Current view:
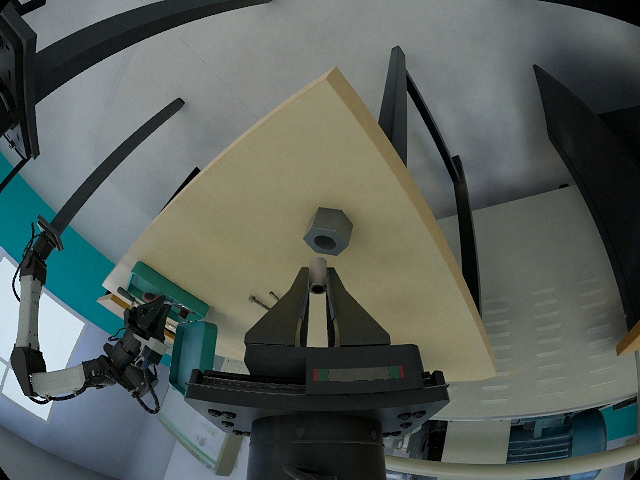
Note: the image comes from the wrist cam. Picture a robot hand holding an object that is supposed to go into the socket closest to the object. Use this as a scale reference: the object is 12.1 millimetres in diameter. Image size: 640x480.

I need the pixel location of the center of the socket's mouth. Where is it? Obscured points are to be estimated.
(324, 242)
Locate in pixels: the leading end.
(317, 261)
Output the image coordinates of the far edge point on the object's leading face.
(316, 267)
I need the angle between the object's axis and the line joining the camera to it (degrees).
48°
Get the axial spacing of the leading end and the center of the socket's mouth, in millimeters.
12.5 mm
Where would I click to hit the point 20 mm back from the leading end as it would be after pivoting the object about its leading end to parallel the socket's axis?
(309, 287)
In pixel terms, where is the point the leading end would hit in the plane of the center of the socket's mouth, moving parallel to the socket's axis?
(322, 247)
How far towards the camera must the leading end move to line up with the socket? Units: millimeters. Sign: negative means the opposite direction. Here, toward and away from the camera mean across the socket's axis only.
5.7
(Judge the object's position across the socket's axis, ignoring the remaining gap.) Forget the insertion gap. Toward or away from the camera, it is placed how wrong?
Too far away from the camera
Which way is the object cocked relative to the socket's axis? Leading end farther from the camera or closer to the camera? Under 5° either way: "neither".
farther
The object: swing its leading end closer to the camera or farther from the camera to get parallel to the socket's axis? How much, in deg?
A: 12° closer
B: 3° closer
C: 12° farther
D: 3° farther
A
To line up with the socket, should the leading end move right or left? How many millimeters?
right, 0.7 mm
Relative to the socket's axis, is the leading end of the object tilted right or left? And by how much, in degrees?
left, 13°
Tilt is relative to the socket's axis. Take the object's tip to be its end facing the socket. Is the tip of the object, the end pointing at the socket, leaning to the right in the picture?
No
